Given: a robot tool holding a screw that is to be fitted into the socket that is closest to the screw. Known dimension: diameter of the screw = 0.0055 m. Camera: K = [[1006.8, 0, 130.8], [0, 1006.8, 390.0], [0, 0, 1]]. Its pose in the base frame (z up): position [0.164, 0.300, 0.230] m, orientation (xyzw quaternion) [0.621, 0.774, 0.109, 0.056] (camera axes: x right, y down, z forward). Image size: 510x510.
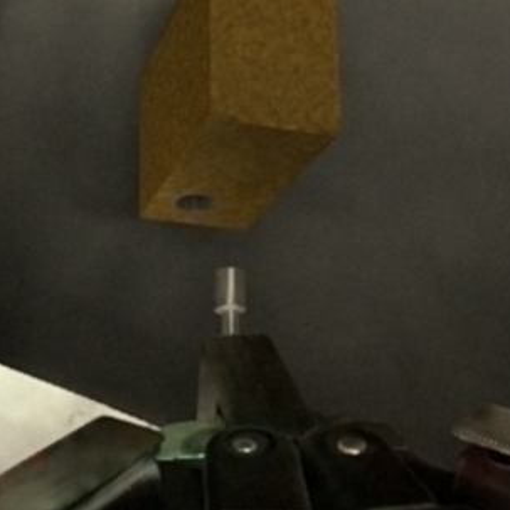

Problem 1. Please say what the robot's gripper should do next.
Shift the screw 6.1 mm left and 2.3 mm to the near side. Then guide it straight in.
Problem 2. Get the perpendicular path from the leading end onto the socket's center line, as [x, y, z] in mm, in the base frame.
[0.6, -6.4, 1.3]
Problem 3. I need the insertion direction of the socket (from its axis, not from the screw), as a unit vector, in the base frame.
[-0.88, -0.17, -0.45]
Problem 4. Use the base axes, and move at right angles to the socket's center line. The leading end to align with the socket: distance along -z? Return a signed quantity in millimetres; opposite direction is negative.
-1.3
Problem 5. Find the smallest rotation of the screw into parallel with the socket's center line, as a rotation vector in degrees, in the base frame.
[0, 0, 0]
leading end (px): (229, 271)
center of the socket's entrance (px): (194, 202)
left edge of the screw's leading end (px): (213, 272)
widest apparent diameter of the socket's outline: 39 px
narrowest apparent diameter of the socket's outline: 16 px
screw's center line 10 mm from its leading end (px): (230, 325)
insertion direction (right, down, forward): [0.01, -0.97, 0.23]
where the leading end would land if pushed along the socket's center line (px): (228, 207)
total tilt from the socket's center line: 1°
